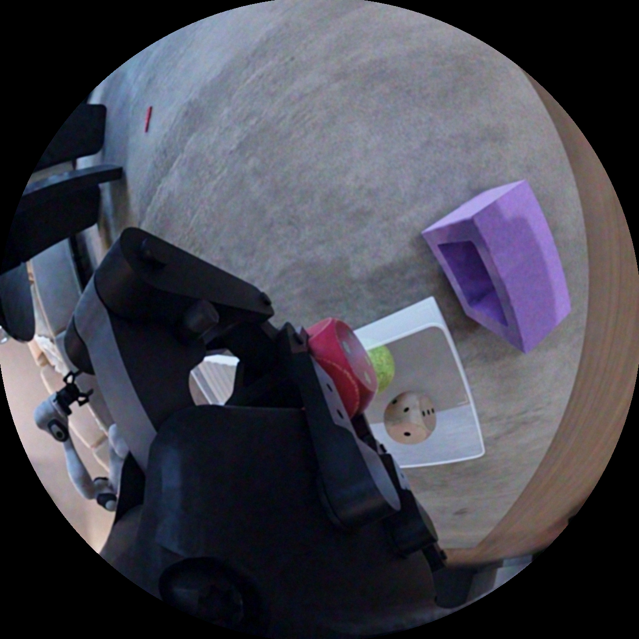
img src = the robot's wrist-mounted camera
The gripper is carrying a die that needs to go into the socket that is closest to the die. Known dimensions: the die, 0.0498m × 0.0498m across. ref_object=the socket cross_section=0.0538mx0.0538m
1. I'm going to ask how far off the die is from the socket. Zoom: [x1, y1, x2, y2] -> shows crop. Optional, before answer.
[200, 150, 580, 530]
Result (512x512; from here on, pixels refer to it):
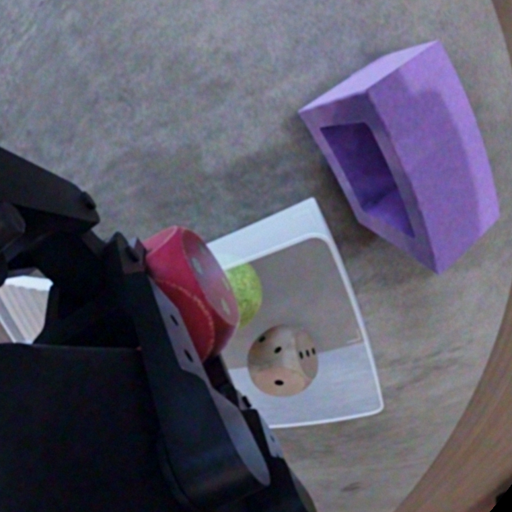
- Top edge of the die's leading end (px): [185, 225]
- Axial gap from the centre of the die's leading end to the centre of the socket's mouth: 82.7 mm
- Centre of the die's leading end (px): [213, 275]
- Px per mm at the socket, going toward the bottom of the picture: 2.2
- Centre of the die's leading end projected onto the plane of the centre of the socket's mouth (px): [376, 167]
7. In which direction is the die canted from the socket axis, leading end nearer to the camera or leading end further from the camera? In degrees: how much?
1° nearer
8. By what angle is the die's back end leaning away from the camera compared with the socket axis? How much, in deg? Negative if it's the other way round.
1
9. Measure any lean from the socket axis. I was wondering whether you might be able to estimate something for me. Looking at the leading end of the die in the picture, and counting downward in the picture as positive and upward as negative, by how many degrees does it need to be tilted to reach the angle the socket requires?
-2°
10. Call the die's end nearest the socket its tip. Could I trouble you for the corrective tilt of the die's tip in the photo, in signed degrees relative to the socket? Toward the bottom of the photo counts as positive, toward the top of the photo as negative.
-2°
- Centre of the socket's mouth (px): [365, 176]
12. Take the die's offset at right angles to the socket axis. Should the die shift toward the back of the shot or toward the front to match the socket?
Toward the back
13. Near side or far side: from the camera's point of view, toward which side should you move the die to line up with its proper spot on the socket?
Far side
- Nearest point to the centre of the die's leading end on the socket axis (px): [220, 271]
